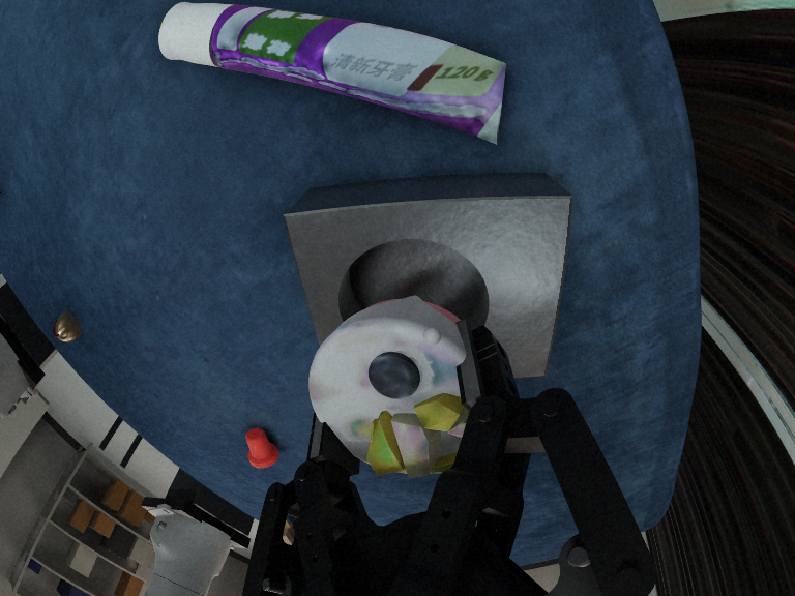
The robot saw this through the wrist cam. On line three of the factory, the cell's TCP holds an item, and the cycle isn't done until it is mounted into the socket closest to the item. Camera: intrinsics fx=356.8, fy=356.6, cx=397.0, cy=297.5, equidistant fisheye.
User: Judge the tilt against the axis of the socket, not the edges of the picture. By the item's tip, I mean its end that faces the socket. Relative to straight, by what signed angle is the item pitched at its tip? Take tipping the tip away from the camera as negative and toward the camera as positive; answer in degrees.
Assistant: -14°
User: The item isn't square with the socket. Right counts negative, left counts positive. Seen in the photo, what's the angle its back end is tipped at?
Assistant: 10°
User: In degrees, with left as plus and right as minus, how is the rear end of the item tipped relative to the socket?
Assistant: +10°
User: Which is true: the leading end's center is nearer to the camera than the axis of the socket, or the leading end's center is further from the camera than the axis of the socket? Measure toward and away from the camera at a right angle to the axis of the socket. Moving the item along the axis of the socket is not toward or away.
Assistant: further
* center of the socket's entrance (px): x=413, y=308
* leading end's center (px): x=410, y=370
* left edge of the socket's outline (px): x=338, y=302
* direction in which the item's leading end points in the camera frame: [0.25, -0.30, 0.92]
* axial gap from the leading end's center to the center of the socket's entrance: 26 mm
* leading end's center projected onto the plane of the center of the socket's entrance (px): x=413, y=334
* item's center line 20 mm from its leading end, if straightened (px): x=407, y=405
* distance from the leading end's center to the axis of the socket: 15 mm
